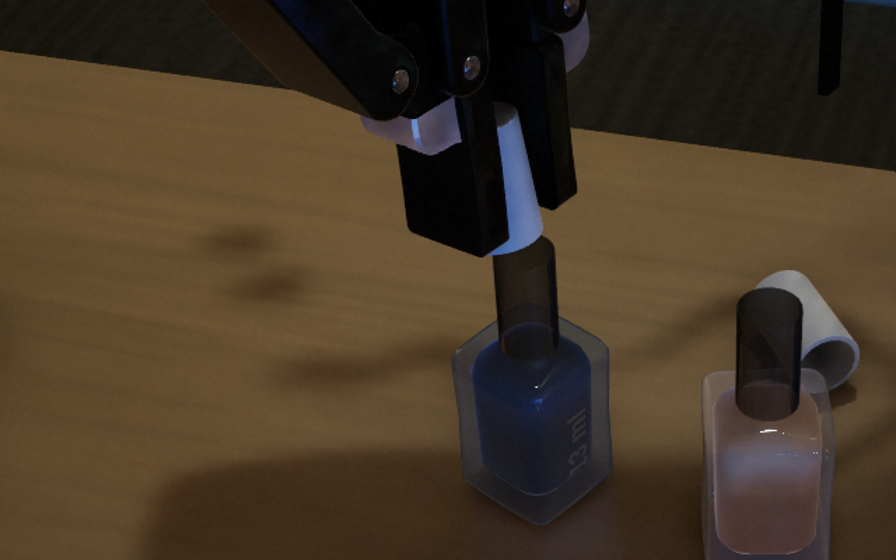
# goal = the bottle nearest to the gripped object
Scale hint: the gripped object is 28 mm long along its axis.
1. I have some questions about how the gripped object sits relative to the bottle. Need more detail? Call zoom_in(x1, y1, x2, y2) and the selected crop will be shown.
zoom_in(470, 150, 640, 320)
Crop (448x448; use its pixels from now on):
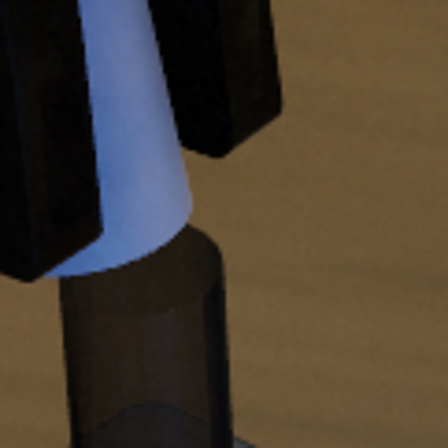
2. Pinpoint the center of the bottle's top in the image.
(140, 265)
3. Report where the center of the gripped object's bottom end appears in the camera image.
(86, 224)
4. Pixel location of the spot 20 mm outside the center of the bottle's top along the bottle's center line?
(126, 62)
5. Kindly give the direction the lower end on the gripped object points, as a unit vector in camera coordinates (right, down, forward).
[0.21, 0.86, 0.46]
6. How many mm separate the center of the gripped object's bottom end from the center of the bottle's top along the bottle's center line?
4.6 mm
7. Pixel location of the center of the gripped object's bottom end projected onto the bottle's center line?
(137, 219)
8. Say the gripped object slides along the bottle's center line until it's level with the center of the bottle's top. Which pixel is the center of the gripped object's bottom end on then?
(89, 270)
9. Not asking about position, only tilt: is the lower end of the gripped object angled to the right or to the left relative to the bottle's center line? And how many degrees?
8 deg right
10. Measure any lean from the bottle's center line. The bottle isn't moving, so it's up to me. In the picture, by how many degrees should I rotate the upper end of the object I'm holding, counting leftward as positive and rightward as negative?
-8°
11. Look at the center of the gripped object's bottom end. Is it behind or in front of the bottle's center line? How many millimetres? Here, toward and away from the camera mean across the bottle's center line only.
0.2 mm in front
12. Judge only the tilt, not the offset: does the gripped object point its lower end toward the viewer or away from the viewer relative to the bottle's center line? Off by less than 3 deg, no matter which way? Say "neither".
toward
